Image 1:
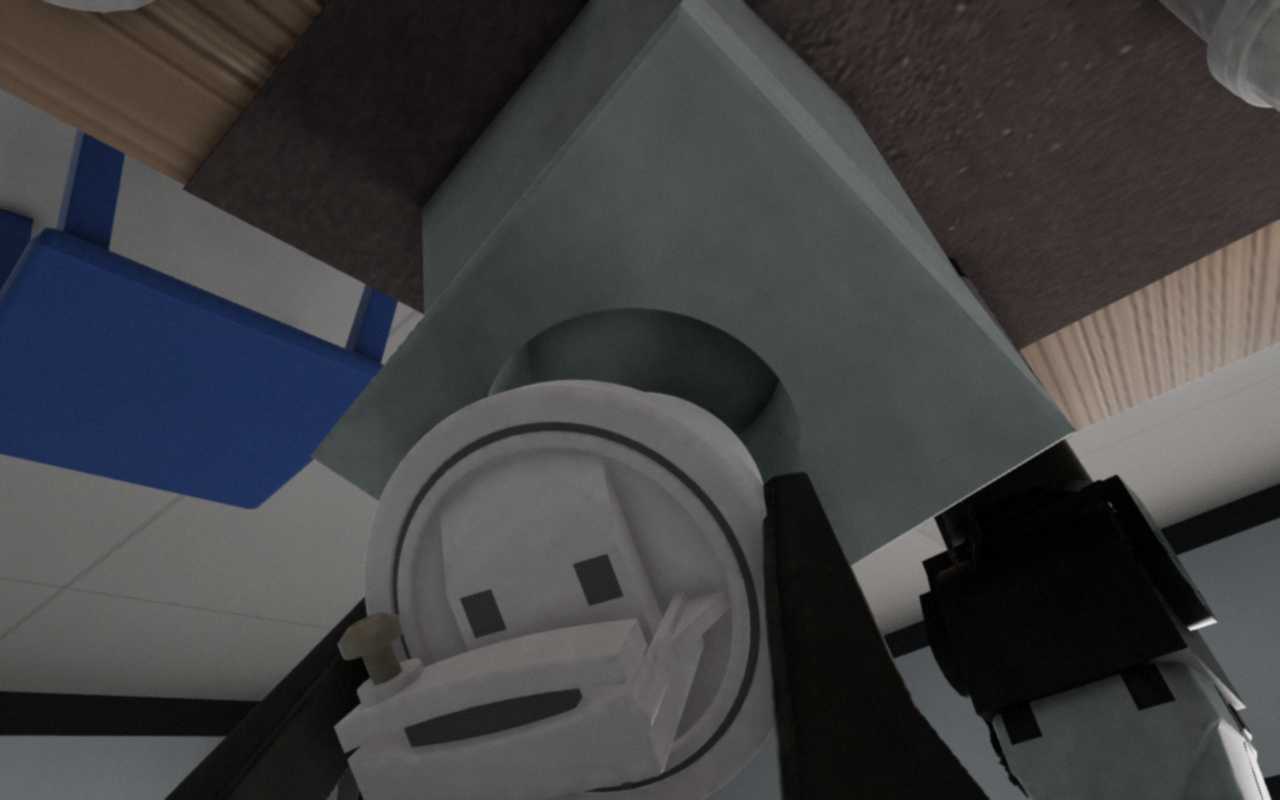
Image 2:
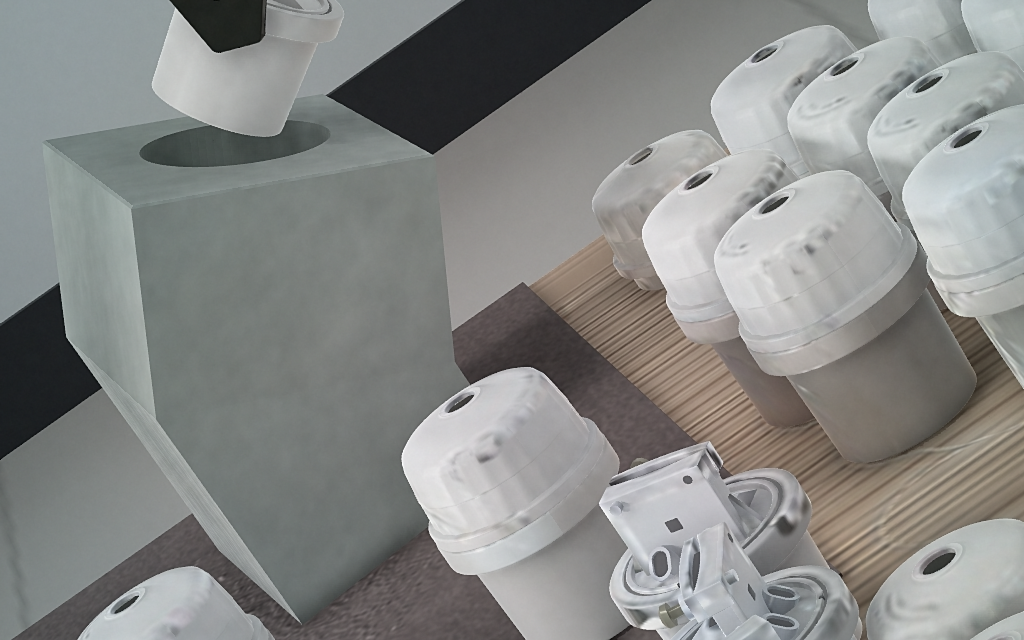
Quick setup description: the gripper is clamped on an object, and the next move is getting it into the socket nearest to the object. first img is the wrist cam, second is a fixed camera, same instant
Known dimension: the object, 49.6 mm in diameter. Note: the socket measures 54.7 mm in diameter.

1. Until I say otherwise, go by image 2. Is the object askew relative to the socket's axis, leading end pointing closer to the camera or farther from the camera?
Farther

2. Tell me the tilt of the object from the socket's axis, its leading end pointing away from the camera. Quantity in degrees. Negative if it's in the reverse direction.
5.3

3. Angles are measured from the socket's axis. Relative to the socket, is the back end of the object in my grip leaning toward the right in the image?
Yes

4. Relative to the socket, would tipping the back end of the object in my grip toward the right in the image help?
No

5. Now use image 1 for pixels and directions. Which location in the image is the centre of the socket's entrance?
(639, 453)

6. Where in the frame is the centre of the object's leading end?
(645, 512)

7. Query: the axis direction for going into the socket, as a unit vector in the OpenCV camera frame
[0.09, -0.53, 0.84]

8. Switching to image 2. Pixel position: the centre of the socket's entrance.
(235, 142)

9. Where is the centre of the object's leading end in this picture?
(216, 107)

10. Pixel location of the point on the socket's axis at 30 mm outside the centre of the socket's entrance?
(223, 40)

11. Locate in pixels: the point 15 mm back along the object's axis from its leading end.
(234, 59)

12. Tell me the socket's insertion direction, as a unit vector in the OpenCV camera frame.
[0.09, 0.96, 0.27]

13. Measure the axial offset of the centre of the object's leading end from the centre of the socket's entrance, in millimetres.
10.9 mm

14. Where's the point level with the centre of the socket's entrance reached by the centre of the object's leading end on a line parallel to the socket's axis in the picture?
(220, 144)

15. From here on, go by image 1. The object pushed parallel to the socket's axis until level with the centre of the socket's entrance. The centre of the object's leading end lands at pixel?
(650, 470)

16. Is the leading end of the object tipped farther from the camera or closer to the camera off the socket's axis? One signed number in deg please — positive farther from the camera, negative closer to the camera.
23.2

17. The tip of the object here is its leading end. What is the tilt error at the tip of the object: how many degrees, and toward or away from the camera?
23.2° away from the camera
